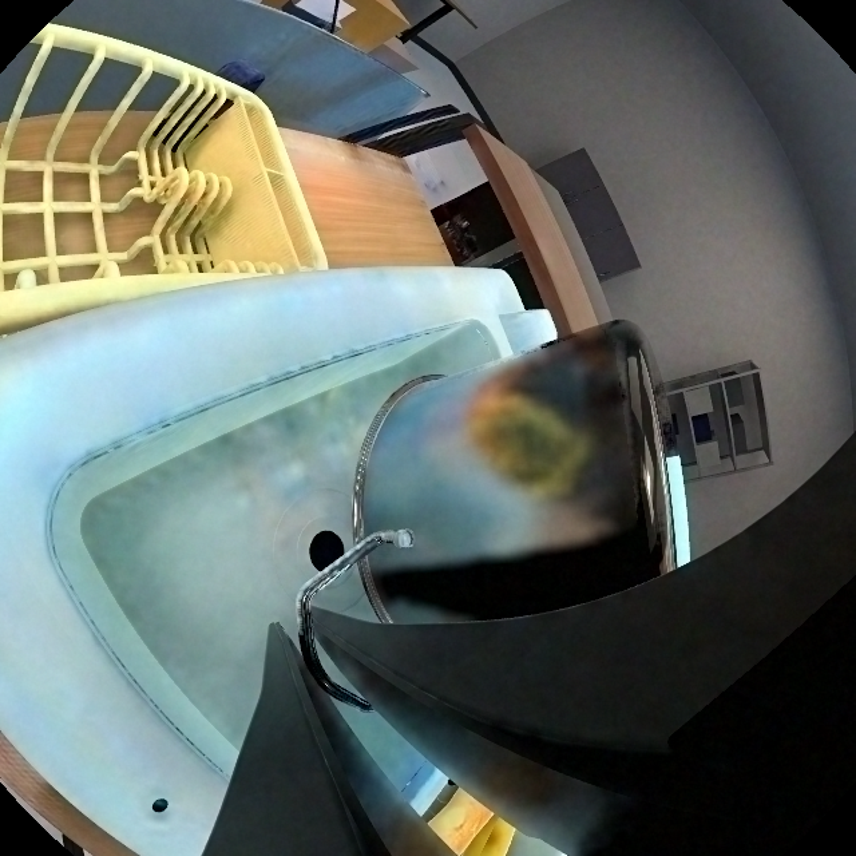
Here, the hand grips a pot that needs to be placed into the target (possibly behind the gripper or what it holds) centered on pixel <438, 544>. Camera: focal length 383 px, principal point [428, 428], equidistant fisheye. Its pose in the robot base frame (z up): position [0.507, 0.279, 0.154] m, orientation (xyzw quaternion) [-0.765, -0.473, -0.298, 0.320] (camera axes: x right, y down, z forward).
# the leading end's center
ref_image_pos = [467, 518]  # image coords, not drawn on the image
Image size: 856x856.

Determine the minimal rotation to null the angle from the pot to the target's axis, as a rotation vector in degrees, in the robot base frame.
[0, 0, 0]
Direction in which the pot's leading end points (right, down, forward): [-0.76, 0.20, 0.61]
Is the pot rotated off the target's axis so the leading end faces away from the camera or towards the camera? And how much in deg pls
1° towards
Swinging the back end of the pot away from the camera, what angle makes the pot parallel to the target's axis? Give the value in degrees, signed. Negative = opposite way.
-1
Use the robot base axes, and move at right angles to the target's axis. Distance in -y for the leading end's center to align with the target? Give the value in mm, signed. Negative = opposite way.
+15
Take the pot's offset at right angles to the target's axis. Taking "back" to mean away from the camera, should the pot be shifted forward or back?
forward
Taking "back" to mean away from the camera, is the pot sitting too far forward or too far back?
too far back
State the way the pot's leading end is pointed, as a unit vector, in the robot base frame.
[-0.01, -0.01, -1.00]
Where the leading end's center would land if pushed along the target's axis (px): [462, 519]
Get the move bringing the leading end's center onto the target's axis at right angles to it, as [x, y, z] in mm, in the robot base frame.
[-0.2, -14.6, 0.0]
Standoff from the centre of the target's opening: 2 mm
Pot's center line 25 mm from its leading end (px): [538, 511]
